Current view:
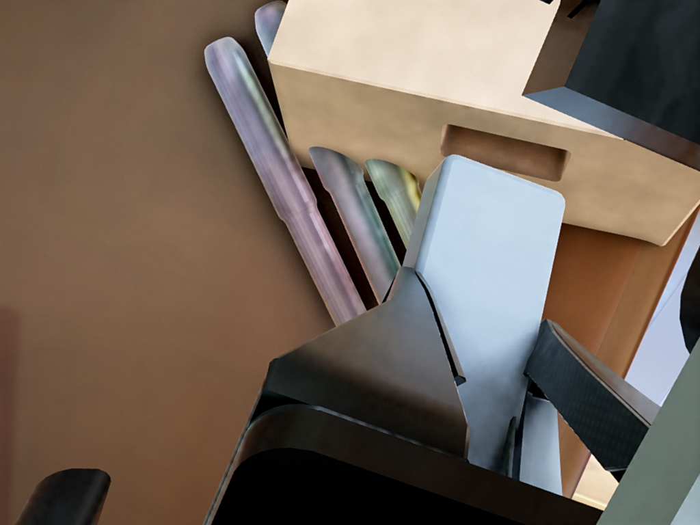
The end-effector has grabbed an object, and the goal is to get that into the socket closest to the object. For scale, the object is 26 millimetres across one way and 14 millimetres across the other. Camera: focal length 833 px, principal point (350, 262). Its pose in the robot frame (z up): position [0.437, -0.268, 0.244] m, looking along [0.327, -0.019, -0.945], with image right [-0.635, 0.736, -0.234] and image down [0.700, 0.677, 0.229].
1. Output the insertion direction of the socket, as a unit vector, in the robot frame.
[-0.71, -0.42, -0.57]
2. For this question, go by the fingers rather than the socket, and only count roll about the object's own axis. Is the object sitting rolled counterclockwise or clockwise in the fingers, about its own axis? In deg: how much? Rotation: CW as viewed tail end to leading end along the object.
0°
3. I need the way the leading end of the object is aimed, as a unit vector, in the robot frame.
[-0.70, -0.42, -0.57]
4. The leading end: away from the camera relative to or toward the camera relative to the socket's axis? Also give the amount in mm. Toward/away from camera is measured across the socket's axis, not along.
5 mm toward
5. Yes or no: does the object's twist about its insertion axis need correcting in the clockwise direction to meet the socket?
No
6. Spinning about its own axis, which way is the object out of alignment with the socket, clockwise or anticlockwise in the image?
It's out clockwise.
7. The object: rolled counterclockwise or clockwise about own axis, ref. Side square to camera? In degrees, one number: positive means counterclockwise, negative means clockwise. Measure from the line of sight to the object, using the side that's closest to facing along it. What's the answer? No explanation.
-17
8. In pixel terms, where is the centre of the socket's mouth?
(502, 153)
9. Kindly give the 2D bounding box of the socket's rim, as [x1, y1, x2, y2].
[439, 122, 572, 182]
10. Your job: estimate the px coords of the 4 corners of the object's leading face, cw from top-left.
(449, 148), (569, 192), (538, 215), (427, 175)
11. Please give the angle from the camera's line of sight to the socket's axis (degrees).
62
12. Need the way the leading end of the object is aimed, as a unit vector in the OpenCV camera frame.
[0.27, -0.91, 0.32]
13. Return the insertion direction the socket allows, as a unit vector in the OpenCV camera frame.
[0.27, -0.91, 0.32]
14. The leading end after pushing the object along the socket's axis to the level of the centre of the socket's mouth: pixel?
(506, 143)
